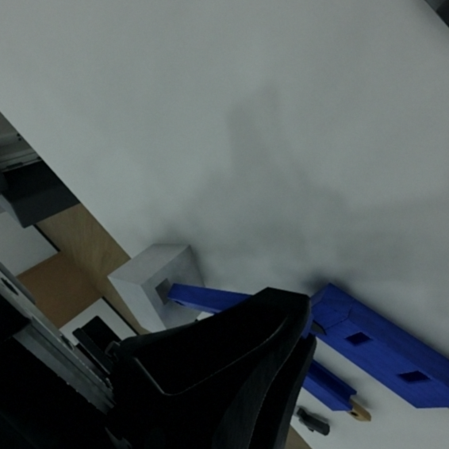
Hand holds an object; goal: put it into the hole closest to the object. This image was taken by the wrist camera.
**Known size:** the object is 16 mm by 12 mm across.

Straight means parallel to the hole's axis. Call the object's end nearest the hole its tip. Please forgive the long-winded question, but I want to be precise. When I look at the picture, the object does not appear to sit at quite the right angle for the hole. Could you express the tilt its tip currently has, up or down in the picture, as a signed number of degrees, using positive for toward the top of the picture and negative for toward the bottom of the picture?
-2°

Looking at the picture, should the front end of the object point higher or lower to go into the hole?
higher

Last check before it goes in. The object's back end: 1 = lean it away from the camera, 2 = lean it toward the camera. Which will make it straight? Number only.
1

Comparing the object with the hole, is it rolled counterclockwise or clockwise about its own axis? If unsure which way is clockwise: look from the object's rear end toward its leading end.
Counterclockwise

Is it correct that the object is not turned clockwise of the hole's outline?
Yes

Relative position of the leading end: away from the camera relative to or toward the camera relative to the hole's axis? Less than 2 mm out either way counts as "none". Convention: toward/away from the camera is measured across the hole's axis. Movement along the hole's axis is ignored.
Away

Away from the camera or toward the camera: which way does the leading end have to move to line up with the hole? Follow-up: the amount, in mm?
Toward, 8.7 mm

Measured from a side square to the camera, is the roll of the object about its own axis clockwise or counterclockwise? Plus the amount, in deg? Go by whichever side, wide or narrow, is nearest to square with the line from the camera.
Clockwise, 16 degrees

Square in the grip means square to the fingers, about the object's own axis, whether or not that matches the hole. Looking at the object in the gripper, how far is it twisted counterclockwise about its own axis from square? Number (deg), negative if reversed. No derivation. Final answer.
27
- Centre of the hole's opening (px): (165, 291)
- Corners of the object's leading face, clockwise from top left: (173, 282), (187, 292), (181, 305), (166, 297)
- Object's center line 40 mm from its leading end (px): (215, 302)
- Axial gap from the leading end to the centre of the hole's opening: 3.8 mm
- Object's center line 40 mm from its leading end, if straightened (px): (219, 306)
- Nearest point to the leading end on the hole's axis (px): (168, 292)
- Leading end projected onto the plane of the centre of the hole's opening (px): (173, 293)
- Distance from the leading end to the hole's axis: 8.7 mm
